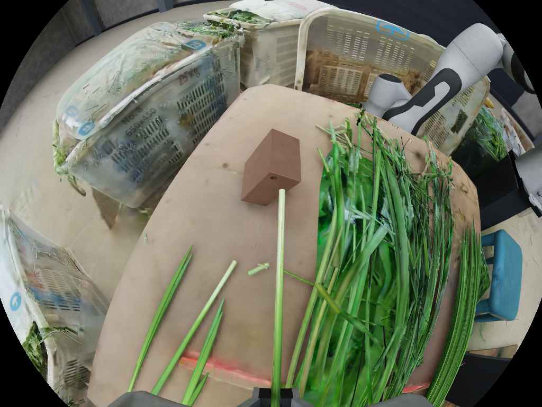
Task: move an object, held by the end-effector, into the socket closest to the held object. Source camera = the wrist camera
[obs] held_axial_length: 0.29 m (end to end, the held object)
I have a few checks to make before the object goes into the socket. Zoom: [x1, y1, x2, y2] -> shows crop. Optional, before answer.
[240, 150, 340, 250]
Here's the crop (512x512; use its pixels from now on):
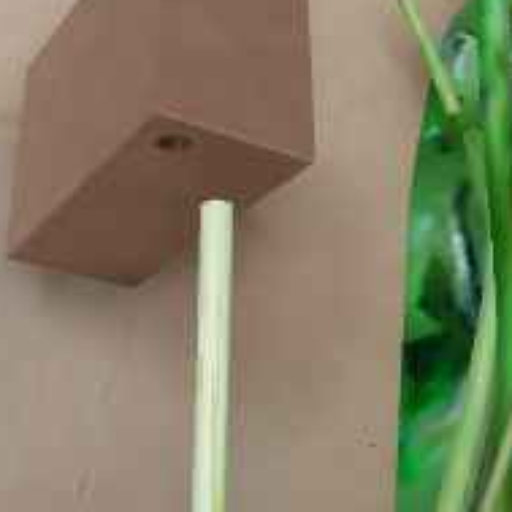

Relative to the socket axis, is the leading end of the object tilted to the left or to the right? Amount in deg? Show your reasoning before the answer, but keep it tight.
Leading end at (216, 199)
30 mm back along its center line: (212, 393)
If it were straight, that would be at (213, 387)
The difference has a component of 0.1 px to the right
At about 6.91 px/mm, that's 0.1 / 6.91 = 0.0 mm
Its back end leans asin(0.0 / 30) = 0° that way
So: 0°

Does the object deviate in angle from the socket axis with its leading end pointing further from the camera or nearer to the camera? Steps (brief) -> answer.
If it were straight, the object would be seen about 63° from end-on
It's seen about 70° from end-on
Its back end leans 70 - 63 = 7° further from the camera, so its leading end points nearer to the camera
So: Nearer

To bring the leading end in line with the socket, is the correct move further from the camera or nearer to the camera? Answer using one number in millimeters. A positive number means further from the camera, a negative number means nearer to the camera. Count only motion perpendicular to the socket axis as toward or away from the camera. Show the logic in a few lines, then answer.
Leading end at (216, 199), socket at (173, 143)
Gap along the axis ≈ 10.0 mm
Pushed straight in, it lands at (217, 143)
Its miss has a component of 1.4 px nearer to the camera
Scale that way ≈ 3.16 px/mm
Offset = 1.4 / 3.16 = 0.4 mm
So: 0.4

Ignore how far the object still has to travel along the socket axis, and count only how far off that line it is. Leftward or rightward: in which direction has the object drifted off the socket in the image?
Rightward

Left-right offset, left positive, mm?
-6.9 mm

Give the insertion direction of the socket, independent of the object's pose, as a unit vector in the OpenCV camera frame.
[0.04, -0.92, 0.39]

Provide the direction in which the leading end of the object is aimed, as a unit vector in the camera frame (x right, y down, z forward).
[0.03, -0.96, 0.27]

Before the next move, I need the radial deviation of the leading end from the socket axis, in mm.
7.0 mm
